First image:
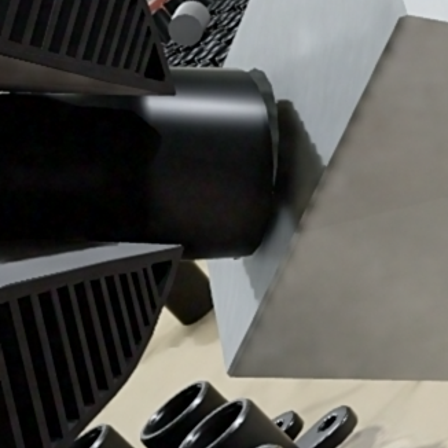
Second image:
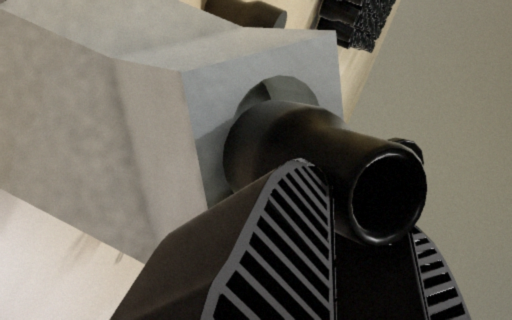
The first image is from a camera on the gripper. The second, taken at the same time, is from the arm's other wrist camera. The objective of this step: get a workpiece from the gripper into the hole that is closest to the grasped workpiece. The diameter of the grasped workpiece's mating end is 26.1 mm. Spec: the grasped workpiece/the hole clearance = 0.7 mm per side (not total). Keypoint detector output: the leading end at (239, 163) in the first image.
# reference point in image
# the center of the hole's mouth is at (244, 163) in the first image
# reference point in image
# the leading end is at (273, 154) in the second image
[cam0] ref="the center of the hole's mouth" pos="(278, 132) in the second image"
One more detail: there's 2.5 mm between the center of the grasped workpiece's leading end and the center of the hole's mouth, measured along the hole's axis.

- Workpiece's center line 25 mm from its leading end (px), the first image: (46, 167)
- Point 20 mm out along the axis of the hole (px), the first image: (97, 148)
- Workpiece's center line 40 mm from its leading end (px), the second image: (384, 195)
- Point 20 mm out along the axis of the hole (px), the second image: (333, 149)
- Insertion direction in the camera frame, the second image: [-0.55, -0.22, 0.81]
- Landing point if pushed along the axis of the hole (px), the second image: (267, 152)
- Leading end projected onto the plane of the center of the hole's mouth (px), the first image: (257, 165)

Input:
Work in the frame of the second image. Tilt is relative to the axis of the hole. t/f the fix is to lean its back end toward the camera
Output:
false

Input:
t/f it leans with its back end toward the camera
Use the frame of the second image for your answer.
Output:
true

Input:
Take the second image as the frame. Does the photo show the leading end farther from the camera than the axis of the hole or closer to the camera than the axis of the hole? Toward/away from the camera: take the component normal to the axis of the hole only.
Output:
Closer

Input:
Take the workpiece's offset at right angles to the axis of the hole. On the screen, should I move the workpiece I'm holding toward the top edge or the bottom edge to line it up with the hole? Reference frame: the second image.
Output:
top
